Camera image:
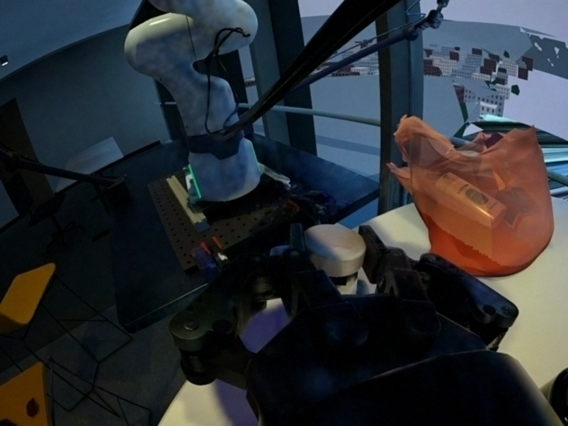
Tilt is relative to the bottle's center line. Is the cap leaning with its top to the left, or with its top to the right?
Top to the right
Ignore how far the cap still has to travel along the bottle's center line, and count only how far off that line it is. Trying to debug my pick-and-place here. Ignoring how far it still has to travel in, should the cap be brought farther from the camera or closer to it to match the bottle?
Farther
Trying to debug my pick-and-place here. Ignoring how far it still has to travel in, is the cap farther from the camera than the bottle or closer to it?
Closer
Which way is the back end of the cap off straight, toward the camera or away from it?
Away from the camera, by 9.4°.
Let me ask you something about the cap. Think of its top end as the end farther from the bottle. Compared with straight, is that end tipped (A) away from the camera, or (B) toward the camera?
A
